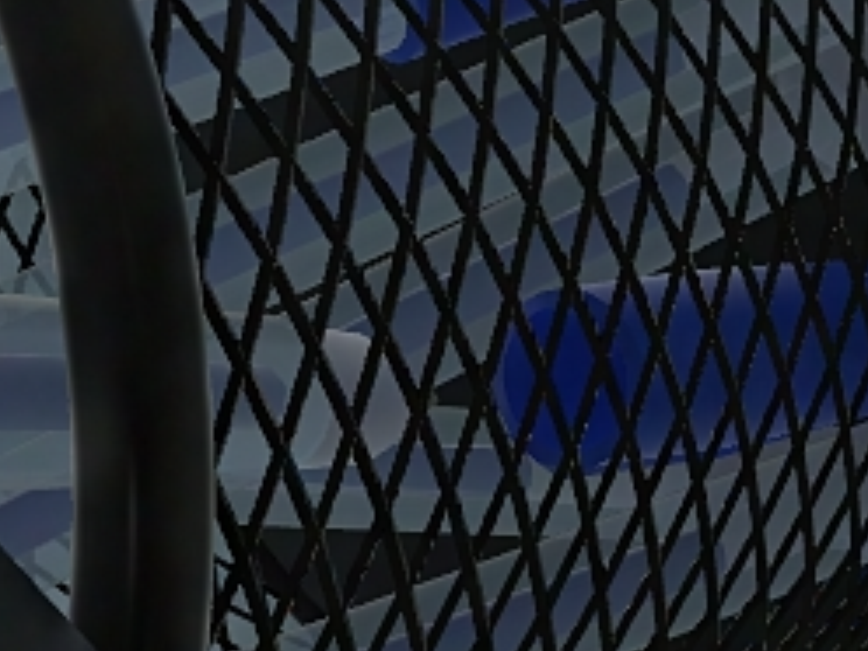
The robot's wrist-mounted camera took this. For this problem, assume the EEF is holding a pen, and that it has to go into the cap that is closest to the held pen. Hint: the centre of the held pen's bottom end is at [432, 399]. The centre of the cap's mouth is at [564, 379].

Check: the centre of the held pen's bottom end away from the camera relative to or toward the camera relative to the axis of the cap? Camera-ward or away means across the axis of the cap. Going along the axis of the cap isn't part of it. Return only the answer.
away
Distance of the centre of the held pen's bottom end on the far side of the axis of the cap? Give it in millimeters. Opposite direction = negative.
6
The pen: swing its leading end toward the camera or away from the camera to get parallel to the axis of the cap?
toward
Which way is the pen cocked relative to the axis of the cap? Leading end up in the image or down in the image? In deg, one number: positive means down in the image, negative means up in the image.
3
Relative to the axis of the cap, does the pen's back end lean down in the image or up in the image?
up
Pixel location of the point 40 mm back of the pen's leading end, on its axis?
[121, 393]
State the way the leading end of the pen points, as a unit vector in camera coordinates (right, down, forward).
[0.48, 0.07, 0.88]
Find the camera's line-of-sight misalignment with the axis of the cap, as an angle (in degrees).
35°
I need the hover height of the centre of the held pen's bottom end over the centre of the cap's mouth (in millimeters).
3 mm
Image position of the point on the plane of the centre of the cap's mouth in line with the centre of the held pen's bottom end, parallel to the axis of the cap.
[464, 395]
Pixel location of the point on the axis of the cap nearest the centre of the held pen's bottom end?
[532, 383]
